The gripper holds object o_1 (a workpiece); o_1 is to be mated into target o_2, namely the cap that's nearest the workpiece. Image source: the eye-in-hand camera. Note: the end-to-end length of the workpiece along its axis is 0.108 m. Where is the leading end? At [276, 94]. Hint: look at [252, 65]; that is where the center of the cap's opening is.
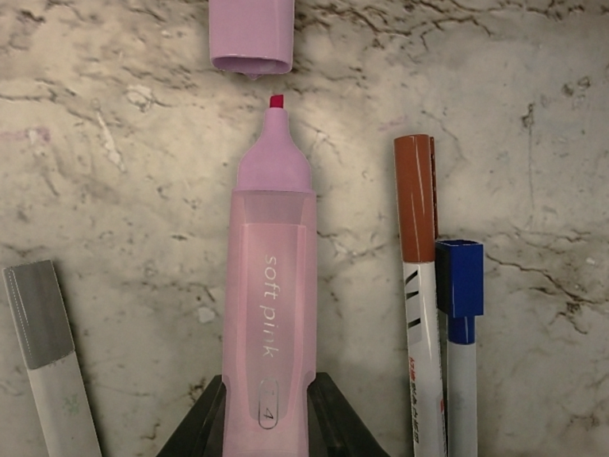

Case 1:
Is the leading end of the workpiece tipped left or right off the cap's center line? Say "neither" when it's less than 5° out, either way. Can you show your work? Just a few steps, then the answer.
Leading end at [276, 94]
50 mm back along its center line: [272, 258]
If it were straight, that would be at [274, 255]
The difference has a component of 2.8 px left
At about 3.28 px/mm, that's 2.8 / 3.28 = 0.9 mm
Its rear end leans asin(0.9 / 50) = 1° that way, so its leading end points right
Final answer: neither

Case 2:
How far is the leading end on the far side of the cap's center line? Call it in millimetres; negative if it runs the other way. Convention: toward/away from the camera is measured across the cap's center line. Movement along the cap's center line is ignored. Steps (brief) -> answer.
Leading end at [276, 94], cap at [252, 65]
Gap along the axis ≈ 7.2 mm
Pushed straight in, it lands at [277, 69]
Its miss has a component of 2.0 px away from the camera
Scale that way ≈ 1.09 px/mm
Offset = 2.0 / 1.09 = 1.8 mm
Final answer: +1.8

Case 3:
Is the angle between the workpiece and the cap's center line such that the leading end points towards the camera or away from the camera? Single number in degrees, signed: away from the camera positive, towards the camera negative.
+12
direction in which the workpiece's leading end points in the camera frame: [0.02, -1.00, 0.10]
